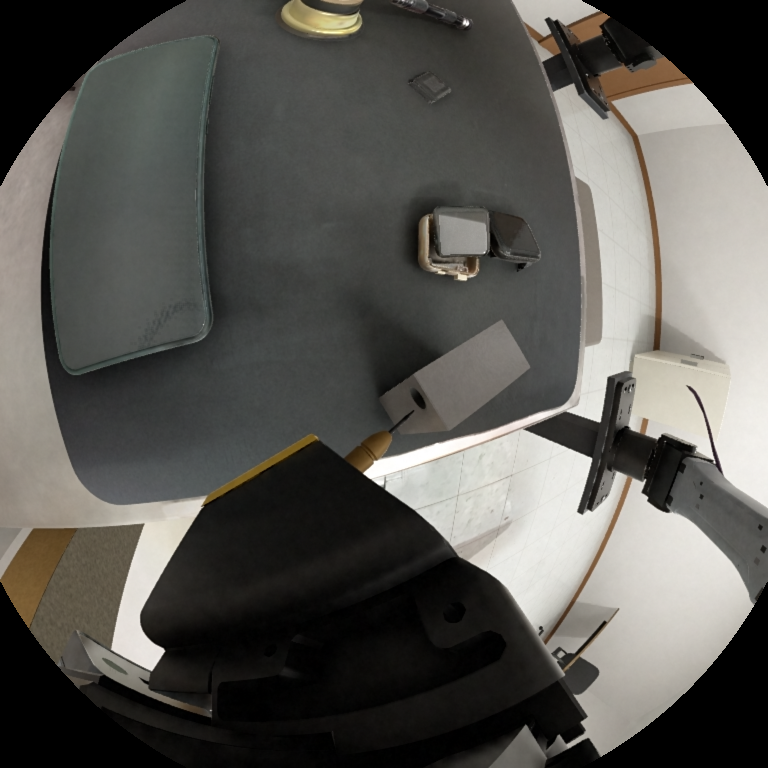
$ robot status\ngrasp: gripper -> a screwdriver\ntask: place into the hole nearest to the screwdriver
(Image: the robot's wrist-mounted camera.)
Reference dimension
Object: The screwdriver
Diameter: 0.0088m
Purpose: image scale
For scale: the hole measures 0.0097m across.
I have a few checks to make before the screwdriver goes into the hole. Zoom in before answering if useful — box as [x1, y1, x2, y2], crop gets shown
[320, 370, 450, 500]
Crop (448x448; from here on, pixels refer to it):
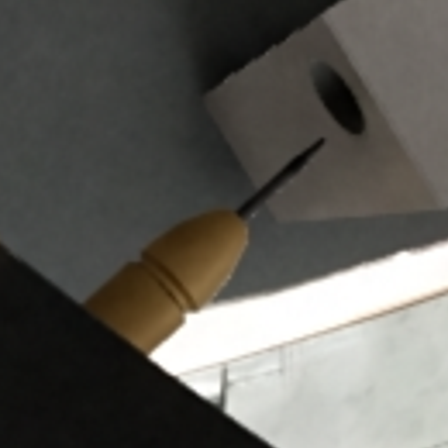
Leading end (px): (324,139)
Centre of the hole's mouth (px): (336,97)
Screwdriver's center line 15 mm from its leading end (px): (228,228)
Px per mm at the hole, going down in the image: 9.1
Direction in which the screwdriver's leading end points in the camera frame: [0.71, -0.59, 0.38]
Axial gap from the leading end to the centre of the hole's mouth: 3.1 mm
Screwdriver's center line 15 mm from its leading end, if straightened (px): (212,212)
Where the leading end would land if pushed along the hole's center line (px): (346,124)
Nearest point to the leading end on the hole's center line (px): (314,112)
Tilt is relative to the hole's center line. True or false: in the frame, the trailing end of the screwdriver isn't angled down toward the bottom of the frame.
False
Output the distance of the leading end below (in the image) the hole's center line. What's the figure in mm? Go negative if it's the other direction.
3.0
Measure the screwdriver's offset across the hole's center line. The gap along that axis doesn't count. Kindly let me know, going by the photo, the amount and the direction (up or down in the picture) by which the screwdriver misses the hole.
Down, 3.0 mm
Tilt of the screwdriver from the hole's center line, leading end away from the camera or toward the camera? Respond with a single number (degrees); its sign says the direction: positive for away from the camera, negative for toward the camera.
5.1
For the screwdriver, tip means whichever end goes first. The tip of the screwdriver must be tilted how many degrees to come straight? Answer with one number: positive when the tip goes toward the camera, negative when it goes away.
+5.1°
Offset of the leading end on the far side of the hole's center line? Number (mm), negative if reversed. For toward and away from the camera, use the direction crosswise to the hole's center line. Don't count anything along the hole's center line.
2.1
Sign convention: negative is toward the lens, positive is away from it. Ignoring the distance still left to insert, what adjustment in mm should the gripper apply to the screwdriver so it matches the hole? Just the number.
-2.1
